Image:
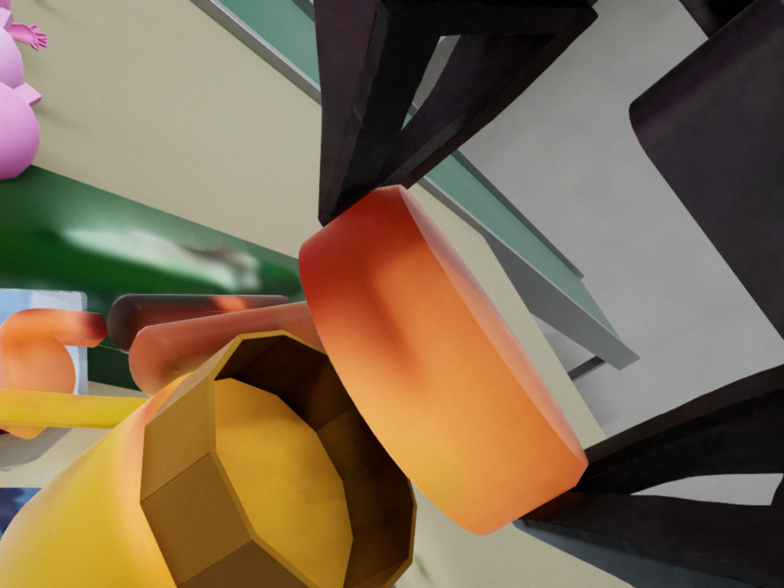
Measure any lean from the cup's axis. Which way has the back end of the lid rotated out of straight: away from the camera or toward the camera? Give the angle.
Away from the camera, 10°
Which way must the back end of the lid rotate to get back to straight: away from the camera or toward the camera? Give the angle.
Toward the camera, 10°
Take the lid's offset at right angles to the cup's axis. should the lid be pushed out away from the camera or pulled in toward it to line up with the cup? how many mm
pulled in toward the camera, 3.3 mm
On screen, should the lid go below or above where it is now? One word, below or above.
below
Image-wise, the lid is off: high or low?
High
